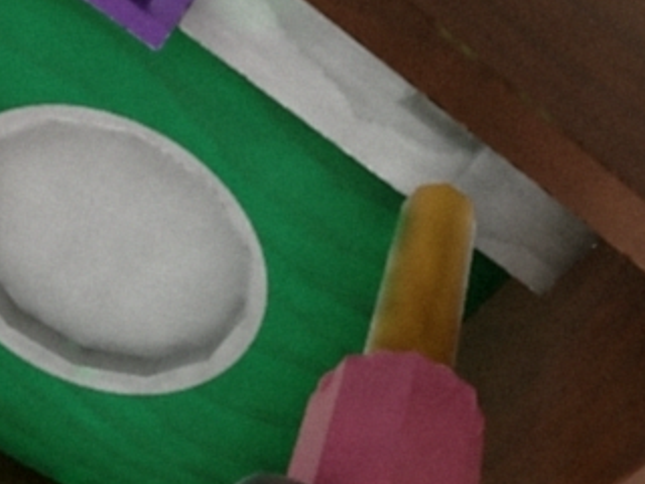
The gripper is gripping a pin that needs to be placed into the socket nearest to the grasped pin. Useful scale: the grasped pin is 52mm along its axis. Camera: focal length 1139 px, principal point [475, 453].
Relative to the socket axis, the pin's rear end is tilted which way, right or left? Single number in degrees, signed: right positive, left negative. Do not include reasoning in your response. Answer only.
-1
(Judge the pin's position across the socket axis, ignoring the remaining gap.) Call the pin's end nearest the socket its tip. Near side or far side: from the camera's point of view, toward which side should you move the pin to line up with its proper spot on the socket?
Near side
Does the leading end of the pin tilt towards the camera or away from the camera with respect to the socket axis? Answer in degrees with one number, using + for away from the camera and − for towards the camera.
0
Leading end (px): [442, 198]
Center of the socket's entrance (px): [464, 96]
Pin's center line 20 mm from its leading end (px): [414, 334]
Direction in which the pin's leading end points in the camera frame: [0.08, -0.67, 0.74]
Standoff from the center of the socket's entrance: 12.7 mm
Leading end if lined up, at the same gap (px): [453, 163]
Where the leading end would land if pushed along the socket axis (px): [454, 130]
